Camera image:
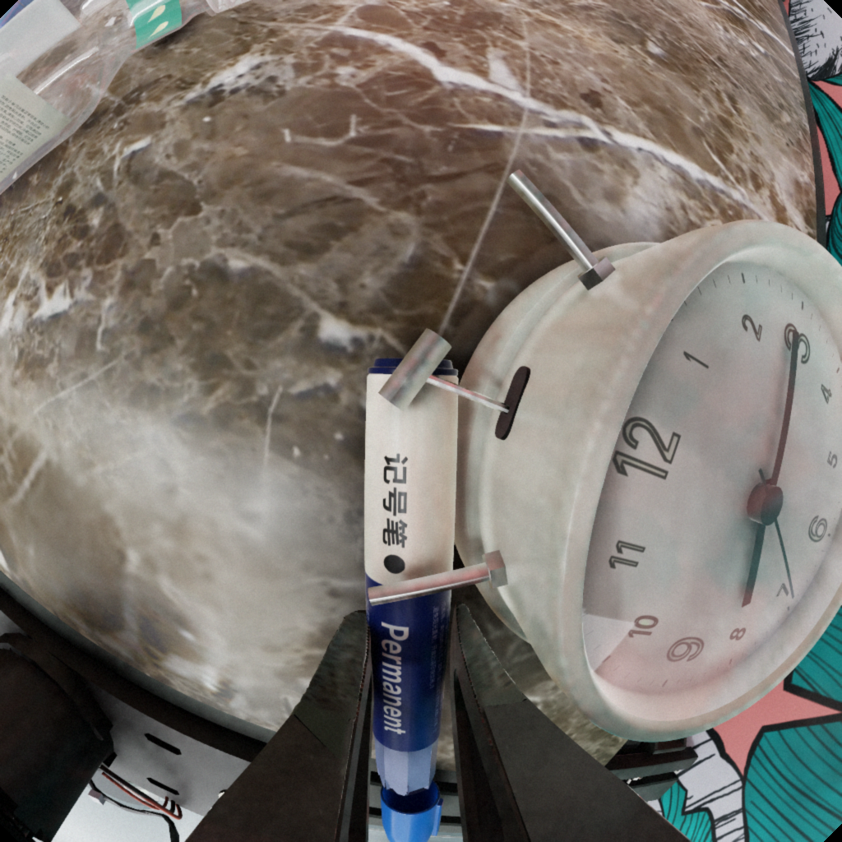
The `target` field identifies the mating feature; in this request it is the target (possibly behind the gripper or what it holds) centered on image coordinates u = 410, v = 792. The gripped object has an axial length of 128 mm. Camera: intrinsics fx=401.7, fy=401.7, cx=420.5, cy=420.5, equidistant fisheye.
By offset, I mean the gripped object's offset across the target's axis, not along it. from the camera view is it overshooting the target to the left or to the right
to the left
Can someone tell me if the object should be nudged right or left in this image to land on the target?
It should be nudged right.
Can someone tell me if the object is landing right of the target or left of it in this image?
It's landing left of it.
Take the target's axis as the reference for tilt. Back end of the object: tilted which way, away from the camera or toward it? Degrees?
Toward the camera, 3°
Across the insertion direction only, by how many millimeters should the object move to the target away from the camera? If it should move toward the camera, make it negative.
+1.7 mm
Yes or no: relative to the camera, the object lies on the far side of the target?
No
